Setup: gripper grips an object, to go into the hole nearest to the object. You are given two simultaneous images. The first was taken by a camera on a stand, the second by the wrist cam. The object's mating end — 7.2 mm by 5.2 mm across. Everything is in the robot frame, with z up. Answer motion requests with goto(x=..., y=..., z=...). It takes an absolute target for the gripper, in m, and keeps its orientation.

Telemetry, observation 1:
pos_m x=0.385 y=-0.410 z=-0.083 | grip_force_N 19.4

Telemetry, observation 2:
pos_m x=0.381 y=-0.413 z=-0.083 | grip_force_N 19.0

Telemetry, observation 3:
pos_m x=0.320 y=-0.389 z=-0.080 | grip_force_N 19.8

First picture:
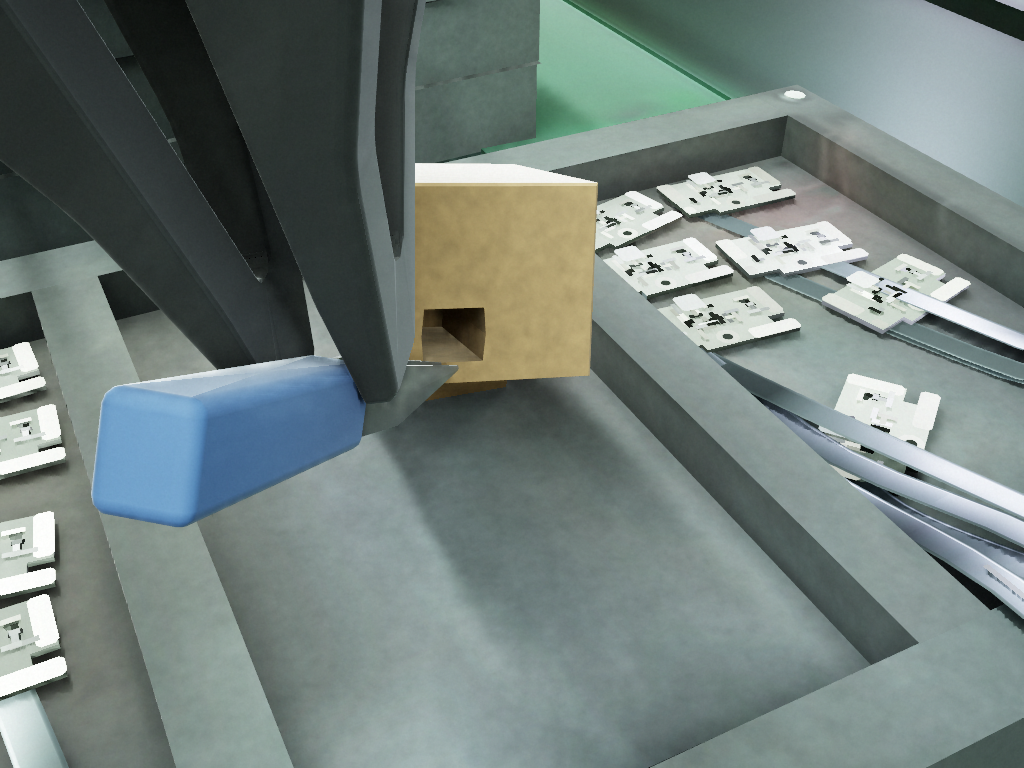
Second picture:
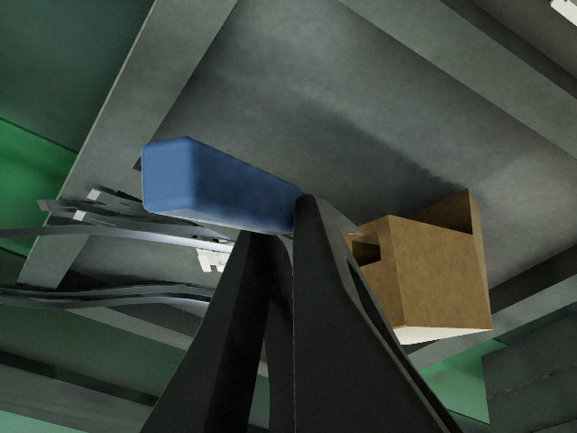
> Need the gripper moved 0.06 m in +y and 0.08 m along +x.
goto(x=0.400, y=-0.329, z=-0.080)
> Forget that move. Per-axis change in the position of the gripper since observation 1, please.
x=-0.065 y=0.021 z=0.003
